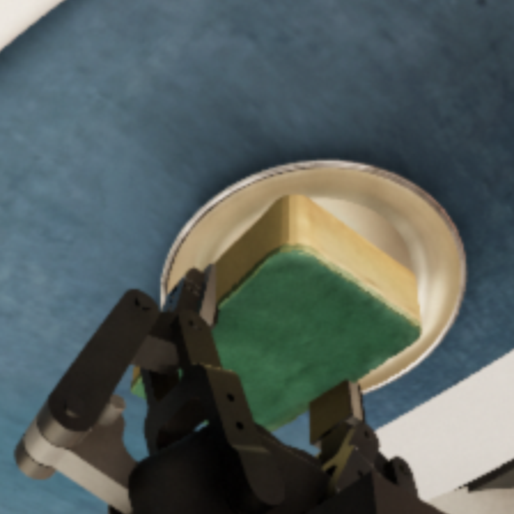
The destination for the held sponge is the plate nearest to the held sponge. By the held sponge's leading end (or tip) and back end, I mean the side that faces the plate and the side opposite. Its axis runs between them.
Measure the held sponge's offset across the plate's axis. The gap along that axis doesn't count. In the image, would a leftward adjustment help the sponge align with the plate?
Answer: No
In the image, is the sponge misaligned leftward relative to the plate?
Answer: Yes
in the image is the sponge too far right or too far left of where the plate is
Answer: too far left
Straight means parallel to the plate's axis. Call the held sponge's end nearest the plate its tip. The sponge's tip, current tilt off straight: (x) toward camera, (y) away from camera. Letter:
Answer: x
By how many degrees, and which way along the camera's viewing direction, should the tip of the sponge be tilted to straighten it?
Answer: 7° away from the camera
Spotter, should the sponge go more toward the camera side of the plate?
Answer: No
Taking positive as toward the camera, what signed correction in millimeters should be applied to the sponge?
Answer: -12 mm
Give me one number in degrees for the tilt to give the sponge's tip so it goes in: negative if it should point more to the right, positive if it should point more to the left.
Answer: +6°
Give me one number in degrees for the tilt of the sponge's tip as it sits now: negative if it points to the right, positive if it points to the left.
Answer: -6°
